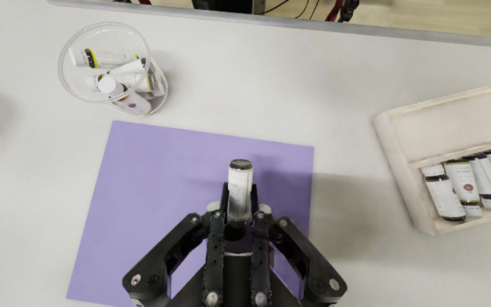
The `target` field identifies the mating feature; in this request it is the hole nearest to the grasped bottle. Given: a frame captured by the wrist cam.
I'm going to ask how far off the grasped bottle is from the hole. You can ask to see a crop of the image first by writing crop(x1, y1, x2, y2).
crop(180, 120, 300, 240)
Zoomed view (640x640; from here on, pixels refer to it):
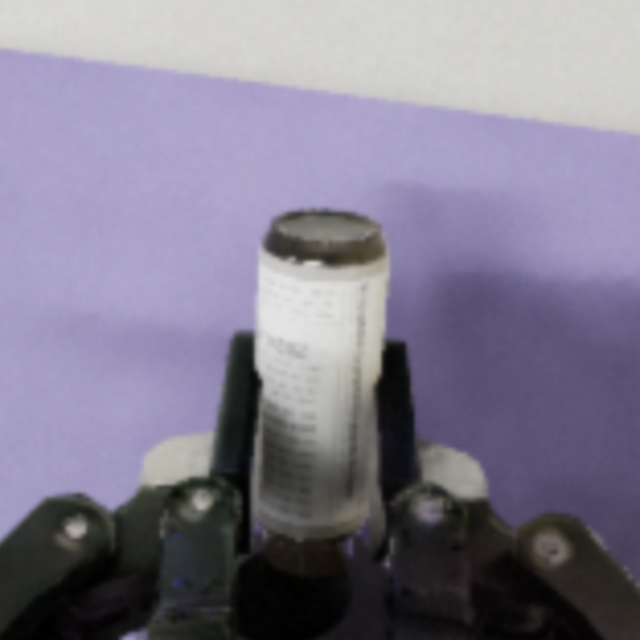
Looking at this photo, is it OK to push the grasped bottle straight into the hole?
No. Tilt the grasped bottle's tail end 6° to the left and 3° toward the viewer, pivoting on its leading end. Shift the grasped bottle 5.1 mm to the left. Then push it straight in.
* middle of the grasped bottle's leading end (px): x=307, y=546
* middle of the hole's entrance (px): x=286, y=592
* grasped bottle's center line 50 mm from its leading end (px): x=320, y=323
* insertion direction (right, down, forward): [0.04, 0.95, 0.31]
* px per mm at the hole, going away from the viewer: 3.6
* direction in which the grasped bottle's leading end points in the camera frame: [-0.06, 0.97, 0.25]
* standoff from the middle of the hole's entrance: 11.7 mm
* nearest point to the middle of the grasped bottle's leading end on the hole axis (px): x=283, y=547
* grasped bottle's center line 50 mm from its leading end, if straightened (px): x=293, y=330
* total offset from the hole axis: 5.1 mm
